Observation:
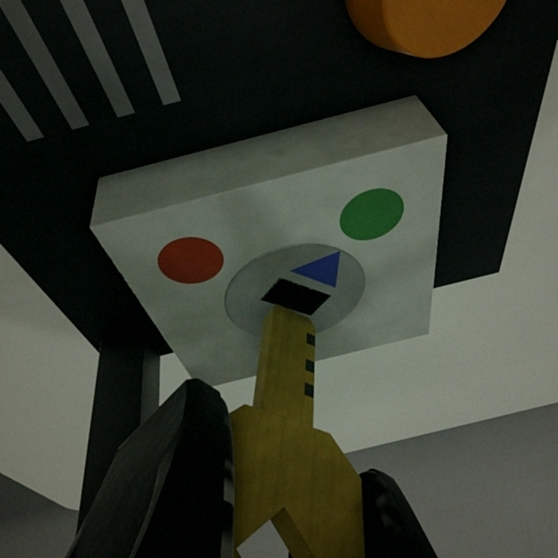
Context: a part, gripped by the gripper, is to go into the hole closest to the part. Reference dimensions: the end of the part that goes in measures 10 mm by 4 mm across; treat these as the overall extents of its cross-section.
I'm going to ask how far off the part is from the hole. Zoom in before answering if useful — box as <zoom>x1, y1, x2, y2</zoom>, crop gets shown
<zoom>180, 260, 460, 540</zoom>
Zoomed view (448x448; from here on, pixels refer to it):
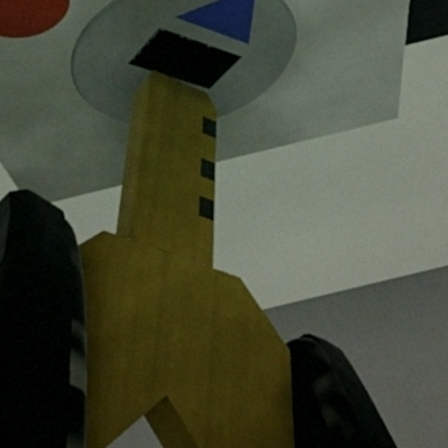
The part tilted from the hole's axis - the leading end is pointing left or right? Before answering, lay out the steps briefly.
Leading end at (176, 84)
30 mm back along its center line: (159, 320)
If it were straight, that would be at (229, 320)
The difference has a component of 68.5 px left
At about 10.21 px/mm, that's 68.5 / 10.21 = 6.7 mm
Its tail end leans asin(6.7 / 30) = 13° that way, so its leading end points right
=> right
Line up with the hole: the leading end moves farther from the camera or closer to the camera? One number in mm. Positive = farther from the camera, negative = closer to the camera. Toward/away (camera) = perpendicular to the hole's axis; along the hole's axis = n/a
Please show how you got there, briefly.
Leading end at (176, 84), hole at (185, 60)
Gap along the axis ≈ 4.4 mm
Pushed straight in, it lands at (171, 58)
Its miss has a component of 4.4 px closer to the camera
Scale that way ≈ 4.92 px/mm
Offset = 4.4 / 4.92 = 0.9 mm
=> 0.9
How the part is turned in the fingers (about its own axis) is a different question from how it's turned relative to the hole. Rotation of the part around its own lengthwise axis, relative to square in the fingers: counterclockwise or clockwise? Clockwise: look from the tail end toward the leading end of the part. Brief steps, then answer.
Across its leading end, its midline runs from (145, 71) to (207, 97)
Square in the fingers, that would run from (149, 68) to (203, 100)
So it's rolled about 10° counterclockwise
=> counterclockwise
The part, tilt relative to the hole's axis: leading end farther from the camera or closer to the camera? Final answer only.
farther
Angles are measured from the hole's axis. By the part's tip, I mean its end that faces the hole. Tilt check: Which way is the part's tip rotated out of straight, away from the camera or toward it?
The tip is rotated 4° away from the camera.
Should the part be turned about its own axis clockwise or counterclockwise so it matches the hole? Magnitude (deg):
5° clockwise
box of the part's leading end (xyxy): [139, 64, 213, 103]
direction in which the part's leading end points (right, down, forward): [0.08, -0.71, 0.70]
